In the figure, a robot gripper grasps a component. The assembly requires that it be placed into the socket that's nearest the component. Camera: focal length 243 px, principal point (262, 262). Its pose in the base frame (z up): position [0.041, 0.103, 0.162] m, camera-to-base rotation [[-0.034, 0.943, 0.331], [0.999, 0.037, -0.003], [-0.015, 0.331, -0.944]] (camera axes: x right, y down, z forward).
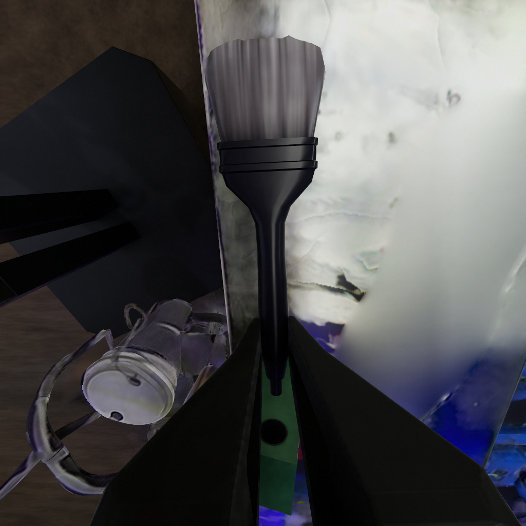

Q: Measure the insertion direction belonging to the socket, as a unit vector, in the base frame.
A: [1.00, 0.00, 0.00]
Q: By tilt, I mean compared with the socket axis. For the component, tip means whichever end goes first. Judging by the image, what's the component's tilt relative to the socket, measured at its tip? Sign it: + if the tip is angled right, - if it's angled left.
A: 5°
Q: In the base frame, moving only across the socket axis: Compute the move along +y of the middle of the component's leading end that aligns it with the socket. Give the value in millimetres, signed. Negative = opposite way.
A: -0.2
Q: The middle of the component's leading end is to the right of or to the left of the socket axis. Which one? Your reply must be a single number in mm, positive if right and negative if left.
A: +0.2
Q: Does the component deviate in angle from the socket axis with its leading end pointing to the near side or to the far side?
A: near side
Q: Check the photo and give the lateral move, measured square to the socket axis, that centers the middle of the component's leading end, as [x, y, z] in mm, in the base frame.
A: [0.0, -0.2, -0.2]
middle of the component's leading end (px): (276, 391)
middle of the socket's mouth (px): (273, 431)
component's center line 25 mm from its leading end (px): (274, 346)
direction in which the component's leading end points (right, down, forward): [0.05, 0.96, 0.28]
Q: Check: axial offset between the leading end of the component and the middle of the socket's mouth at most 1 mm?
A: no
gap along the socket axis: 27.0 mm
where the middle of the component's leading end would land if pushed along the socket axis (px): (273, 431)
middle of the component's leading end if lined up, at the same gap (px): (275, 391)
